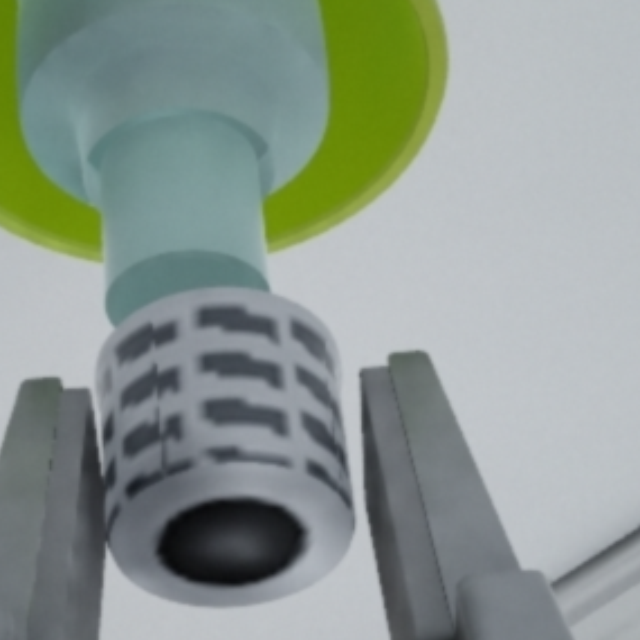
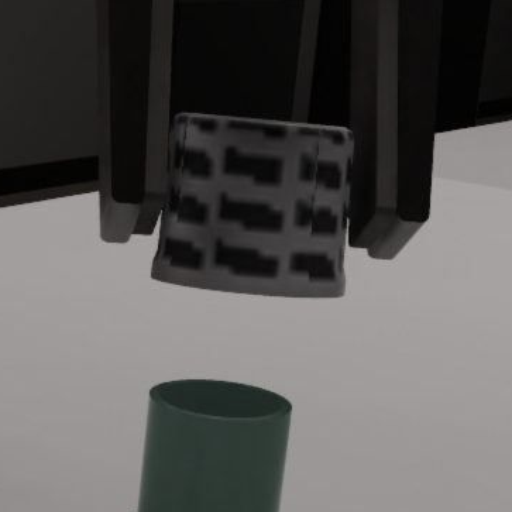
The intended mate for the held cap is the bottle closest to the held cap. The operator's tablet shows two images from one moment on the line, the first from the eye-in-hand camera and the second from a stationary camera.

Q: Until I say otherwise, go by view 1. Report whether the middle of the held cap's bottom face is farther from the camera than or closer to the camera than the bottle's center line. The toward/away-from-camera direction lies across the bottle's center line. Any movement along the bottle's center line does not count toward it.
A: Closer
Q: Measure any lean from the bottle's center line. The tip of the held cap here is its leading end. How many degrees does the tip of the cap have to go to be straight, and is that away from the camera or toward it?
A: 7°, toward the camera
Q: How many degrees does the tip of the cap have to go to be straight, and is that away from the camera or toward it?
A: 7°, toward the camera
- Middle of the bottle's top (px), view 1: [188, 303]
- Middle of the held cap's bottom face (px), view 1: [218, 374]
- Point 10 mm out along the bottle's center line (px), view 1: [192, 371]
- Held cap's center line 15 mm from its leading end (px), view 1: [226, 480]
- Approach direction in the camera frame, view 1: [-0.06, -0.82, 0.57]
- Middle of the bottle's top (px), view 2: [220, 398]
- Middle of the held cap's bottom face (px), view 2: [247, 285]
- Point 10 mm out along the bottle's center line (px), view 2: [227, 329]
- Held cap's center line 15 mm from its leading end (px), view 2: [257, 178]
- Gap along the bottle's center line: 15.0 mm
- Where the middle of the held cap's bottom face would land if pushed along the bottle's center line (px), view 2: [236, 388]
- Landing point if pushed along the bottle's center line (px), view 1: [210, 268]
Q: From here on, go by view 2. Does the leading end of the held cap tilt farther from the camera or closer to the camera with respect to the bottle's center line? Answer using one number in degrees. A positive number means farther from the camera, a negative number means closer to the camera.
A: -7
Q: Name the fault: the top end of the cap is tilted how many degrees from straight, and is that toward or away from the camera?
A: 7 degrees away from the camera
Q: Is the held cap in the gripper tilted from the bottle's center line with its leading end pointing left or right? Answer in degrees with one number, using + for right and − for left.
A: 1
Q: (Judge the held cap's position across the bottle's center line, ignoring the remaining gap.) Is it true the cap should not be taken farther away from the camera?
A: Yes
